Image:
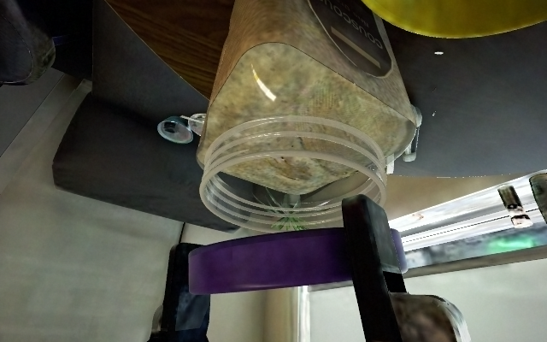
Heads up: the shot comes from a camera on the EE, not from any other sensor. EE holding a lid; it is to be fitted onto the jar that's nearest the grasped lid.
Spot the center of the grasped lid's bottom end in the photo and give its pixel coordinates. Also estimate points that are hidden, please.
[293, 246]
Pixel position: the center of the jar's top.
[290, 205]
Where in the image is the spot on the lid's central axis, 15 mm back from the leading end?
[297, 280]
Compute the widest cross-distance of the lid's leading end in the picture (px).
211 px
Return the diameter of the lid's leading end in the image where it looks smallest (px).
24 px
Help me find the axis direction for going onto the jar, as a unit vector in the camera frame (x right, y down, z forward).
[0.05, -0.84, 0.53]
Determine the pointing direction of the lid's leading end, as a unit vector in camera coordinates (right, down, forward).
[-0.09, -0.92, 0.38]
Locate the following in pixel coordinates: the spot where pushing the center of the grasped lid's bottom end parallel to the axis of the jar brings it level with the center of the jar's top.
[293, 212]
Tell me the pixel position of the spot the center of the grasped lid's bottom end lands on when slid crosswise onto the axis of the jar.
[290, 241]
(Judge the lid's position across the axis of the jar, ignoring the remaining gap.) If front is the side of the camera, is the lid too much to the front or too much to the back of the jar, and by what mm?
Too much to the back, 7 mm.
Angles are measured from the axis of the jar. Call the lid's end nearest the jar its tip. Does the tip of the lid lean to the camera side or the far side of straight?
It leans to the camera side, by 10°.
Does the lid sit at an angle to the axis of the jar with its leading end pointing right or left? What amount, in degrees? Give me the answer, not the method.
Left, 7 degrees
